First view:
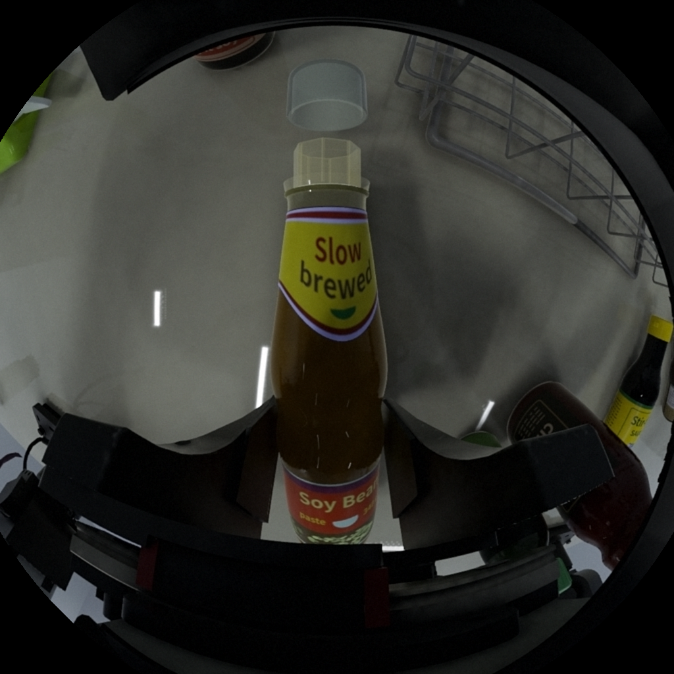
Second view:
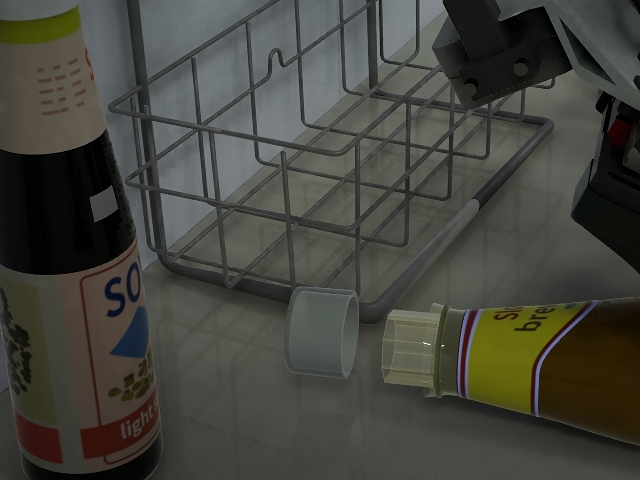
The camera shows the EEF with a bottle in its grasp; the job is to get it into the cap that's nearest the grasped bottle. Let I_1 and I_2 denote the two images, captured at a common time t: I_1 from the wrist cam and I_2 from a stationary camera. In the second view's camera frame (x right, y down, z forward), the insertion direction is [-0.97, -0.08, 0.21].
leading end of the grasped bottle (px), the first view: (326, 149)
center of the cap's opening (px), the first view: (327, 116)
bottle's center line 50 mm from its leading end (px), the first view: (327, 269)
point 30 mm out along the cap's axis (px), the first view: (327, 184)
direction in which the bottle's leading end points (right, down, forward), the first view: [0.00, -0.94, -0.33]
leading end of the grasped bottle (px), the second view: (388, 345)
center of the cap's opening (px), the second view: (350, 334)
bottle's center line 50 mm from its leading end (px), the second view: (529, 359)
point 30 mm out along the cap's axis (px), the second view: (433, 342)
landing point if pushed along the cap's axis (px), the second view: (350, 342)
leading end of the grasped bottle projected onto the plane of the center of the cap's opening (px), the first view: (326, 119)
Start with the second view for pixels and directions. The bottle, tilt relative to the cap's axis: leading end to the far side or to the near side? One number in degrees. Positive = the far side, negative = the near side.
1
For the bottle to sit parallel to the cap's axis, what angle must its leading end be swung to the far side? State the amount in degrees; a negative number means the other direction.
-1
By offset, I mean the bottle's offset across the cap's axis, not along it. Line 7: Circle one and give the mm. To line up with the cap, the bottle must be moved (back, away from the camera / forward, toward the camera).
Forward, toward the camera, 1.3 mm
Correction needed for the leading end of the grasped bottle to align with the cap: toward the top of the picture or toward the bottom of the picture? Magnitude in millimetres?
up, 2.6 mm
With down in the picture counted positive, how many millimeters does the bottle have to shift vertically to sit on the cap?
-2.6 mm
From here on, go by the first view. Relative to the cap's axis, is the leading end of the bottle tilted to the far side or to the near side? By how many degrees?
far side, 1 degree
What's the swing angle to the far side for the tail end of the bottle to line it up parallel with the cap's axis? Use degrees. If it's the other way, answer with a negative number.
1
